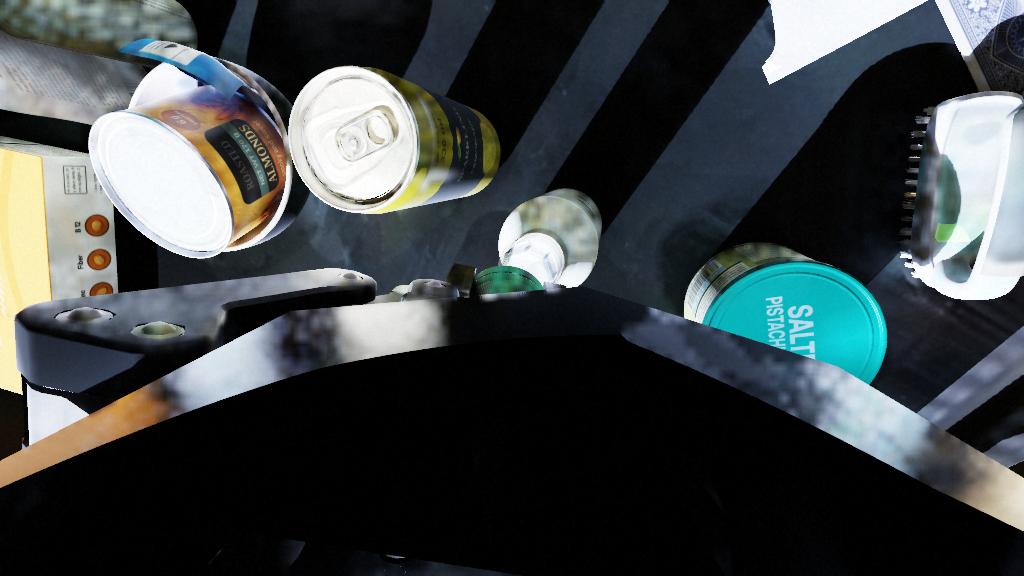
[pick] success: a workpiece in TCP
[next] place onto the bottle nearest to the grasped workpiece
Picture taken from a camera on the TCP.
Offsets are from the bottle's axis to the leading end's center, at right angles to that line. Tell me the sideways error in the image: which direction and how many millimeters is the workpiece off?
Left, 3 mm
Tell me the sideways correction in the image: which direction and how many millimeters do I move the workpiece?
Right, 3 mm
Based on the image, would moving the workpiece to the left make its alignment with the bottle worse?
Yes
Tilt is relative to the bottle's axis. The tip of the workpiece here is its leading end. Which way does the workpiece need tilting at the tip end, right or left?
Right
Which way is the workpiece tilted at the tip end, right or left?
Left
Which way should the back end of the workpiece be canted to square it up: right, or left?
It should be canted left.
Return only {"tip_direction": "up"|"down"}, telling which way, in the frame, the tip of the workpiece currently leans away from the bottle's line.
{"tip_direction": "up"}
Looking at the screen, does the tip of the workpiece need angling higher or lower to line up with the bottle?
Lower
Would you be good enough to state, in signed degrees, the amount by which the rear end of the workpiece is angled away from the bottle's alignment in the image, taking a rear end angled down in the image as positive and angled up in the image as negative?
+25°
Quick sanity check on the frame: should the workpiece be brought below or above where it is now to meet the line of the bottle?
Above
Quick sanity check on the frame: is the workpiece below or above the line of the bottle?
Below
